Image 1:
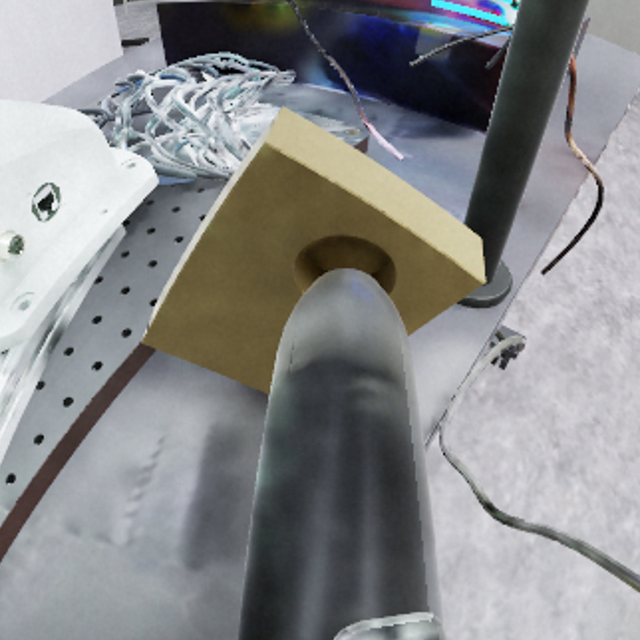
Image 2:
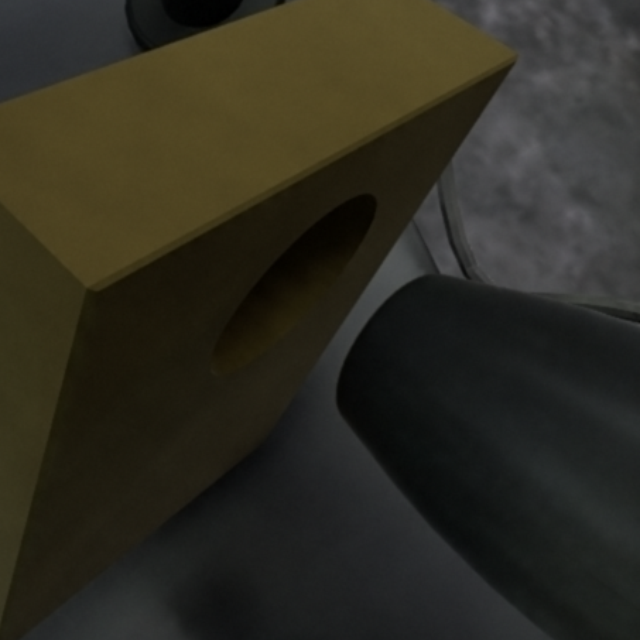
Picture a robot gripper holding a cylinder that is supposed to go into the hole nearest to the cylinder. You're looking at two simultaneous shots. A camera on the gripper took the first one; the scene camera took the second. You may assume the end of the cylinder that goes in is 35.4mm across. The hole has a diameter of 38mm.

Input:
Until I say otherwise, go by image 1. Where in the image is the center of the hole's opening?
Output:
[344, 275]
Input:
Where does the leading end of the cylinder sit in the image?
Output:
[345, 298]
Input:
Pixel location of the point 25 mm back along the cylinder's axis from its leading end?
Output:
[344, 339]
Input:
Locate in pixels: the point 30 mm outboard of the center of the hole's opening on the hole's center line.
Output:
[335, 334]
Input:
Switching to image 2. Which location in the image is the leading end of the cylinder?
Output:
[385, 343]
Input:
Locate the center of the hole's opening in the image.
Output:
[294, 289]
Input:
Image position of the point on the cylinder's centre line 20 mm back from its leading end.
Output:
[510, 422]
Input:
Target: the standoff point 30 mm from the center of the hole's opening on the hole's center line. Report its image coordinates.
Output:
[446, 419]
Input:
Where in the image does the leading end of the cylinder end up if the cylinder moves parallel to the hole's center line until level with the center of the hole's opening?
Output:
[301, 272]
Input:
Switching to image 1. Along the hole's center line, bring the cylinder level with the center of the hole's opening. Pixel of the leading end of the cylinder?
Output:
[350, 267]
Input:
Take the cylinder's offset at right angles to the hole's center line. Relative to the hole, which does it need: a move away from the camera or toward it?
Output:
away
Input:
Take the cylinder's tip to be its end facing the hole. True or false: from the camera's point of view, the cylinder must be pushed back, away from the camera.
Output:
True
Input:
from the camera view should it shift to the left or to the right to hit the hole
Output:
to the left
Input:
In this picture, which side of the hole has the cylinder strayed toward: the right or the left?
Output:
It has strayed toward the right.
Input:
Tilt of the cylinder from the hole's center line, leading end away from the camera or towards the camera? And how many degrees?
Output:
14.7° away
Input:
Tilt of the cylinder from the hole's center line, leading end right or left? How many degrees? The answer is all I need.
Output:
3.3° left
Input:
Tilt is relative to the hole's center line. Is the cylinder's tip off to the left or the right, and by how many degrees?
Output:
The left, 3.3°
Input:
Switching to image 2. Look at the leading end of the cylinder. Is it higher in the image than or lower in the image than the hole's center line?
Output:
Higher
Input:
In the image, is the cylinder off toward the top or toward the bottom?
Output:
Top
